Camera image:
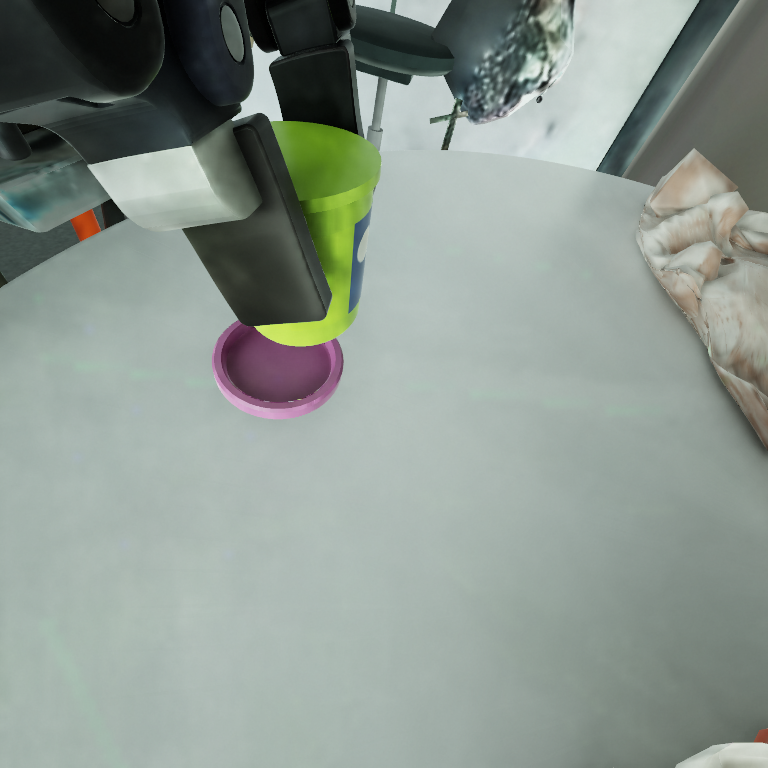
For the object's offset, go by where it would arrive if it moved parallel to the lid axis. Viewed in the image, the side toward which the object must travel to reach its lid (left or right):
Left
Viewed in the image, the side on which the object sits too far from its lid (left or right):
Right
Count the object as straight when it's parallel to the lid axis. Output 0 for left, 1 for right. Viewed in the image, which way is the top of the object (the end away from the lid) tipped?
0
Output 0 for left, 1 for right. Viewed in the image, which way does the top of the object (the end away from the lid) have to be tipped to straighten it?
1
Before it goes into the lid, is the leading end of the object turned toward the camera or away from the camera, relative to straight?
toward
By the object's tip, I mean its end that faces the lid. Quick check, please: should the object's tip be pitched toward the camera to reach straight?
No
